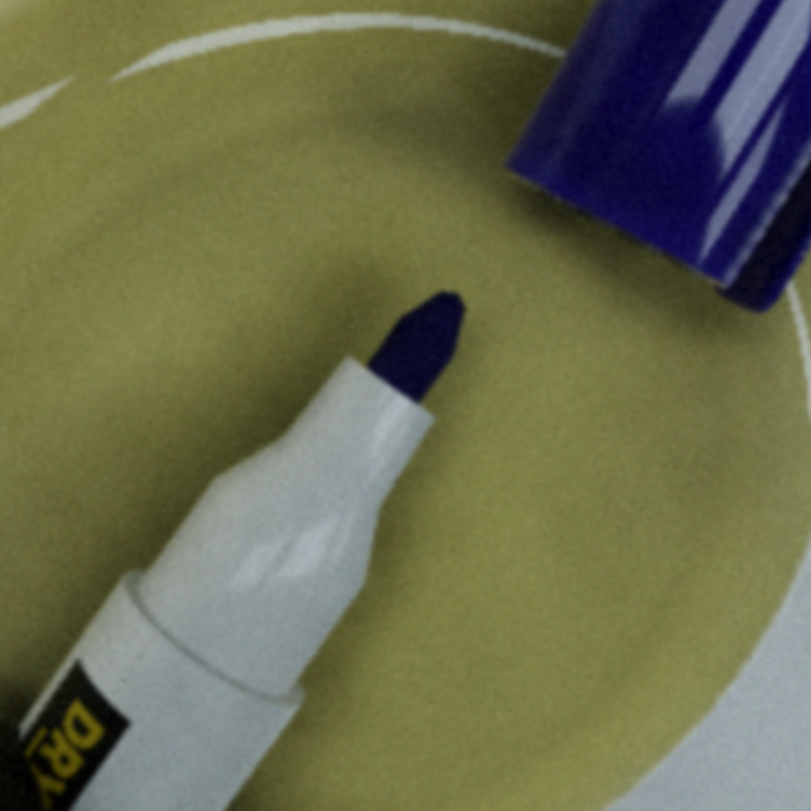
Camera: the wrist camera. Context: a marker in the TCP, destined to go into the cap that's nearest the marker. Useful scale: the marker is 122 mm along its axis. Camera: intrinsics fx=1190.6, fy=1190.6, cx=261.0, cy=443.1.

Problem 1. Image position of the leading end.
(457, 293)
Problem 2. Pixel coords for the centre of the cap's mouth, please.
(611, 228)
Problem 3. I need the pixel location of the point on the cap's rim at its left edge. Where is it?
(517, 178)
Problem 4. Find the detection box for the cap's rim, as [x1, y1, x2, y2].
[518, 178, 708, 280]
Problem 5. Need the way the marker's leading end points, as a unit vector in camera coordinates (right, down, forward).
[0.57, -0.81, -0.12]
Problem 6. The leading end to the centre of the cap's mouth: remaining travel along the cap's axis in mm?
8.2 mm
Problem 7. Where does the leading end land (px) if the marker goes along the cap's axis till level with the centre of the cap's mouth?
(521, 180)
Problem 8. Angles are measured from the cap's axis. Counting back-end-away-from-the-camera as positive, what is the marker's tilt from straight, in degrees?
-10 degrees
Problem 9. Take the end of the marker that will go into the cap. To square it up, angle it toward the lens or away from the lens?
Toward the lens
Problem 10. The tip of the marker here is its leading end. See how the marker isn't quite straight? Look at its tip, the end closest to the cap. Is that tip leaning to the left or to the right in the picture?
Right
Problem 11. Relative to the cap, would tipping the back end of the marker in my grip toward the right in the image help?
Yes
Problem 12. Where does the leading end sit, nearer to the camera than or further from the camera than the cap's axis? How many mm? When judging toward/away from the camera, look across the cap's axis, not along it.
Unclear from this view: somewhere between 2.0 mm nearer and 18.0 mm further. I'd look again from closer, or from another side.
